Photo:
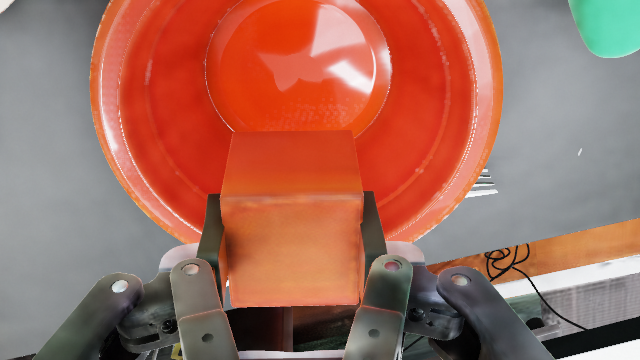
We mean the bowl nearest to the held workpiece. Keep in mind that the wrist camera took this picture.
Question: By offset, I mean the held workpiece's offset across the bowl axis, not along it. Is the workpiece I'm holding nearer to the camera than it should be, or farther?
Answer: It's farther than it should be.
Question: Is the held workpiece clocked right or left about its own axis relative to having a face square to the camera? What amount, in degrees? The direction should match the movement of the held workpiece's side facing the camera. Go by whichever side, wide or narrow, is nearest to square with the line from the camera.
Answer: left, 2 deg
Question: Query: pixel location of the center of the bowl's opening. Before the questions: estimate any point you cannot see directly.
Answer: [299, 121]
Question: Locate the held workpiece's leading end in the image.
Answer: [294, 182]
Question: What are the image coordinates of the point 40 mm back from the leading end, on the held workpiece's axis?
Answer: [293, 244]
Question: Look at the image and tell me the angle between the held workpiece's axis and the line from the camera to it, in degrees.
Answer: 32 deg
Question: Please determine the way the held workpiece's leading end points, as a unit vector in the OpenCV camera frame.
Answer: [-0.03, -0.53, 0.85]
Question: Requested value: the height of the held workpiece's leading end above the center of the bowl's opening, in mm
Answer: 26.9 mm
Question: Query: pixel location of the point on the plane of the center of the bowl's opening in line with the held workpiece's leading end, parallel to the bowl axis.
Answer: [294, 148]
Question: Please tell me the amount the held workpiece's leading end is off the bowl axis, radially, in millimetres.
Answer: 13.4 mm
